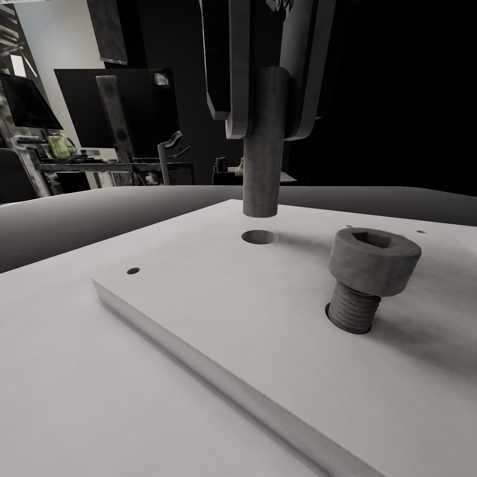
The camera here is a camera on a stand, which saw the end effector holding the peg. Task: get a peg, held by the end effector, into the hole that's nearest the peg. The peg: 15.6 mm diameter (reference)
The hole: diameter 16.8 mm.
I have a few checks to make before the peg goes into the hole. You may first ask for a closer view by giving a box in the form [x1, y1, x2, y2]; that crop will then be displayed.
[120, 0, 380, 260]
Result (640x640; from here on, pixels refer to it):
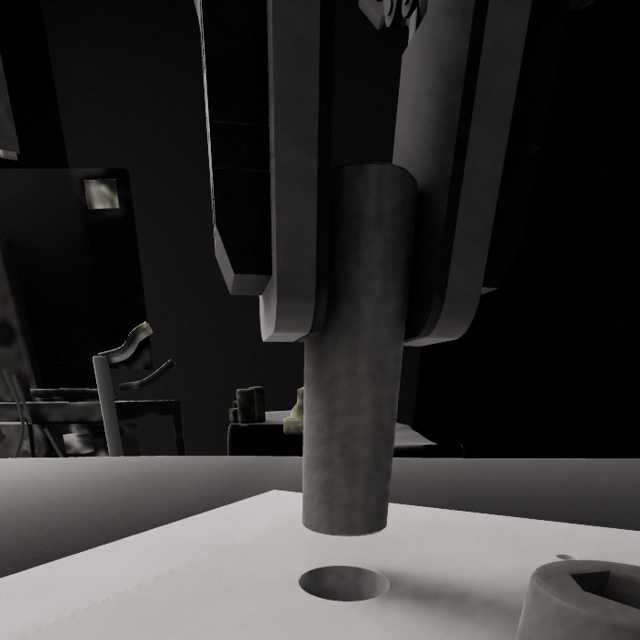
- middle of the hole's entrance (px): (343, 581)
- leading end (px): (343, 525)
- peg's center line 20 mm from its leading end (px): (349, 409)
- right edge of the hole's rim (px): (388, 583)
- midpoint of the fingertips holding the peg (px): (358, 279)
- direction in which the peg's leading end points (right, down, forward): [0.00, 0.92, 0.39]
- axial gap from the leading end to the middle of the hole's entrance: 10.1 mm
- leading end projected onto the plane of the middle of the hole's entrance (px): (341, 575)
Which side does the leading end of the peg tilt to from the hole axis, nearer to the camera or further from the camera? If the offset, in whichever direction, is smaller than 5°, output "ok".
ok
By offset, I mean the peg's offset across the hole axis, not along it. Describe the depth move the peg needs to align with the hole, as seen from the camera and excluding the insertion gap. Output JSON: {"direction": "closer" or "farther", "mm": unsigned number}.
{"direction": "closer", "mm": 2.9}
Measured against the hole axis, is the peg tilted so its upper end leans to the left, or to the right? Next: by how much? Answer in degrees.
1° right
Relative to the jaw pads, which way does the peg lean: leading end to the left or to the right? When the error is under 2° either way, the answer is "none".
none
